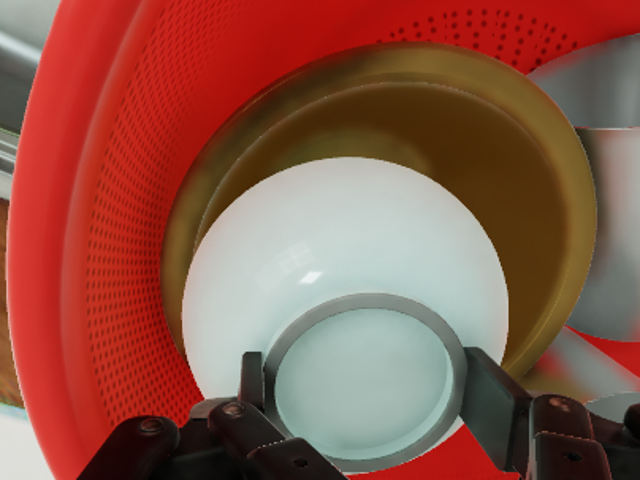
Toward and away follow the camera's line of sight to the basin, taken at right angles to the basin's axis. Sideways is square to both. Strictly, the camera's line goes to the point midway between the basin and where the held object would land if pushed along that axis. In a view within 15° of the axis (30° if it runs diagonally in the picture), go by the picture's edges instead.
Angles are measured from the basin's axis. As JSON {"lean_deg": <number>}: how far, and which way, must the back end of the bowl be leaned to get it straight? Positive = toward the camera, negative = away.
{"lean_deg": -7}
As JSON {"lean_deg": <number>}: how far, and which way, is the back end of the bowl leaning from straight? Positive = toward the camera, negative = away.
{"lean_deg": 7}
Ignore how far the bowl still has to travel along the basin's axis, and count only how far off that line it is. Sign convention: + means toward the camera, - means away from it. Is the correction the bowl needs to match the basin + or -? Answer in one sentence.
The correction is -.
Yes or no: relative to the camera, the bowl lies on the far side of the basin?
No
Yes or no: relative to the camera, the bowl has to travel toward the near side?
No
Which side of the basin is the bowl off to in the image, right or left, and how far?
Left, 21 mm
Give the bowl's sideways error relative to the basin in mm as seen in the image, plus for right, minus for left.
-21 mm
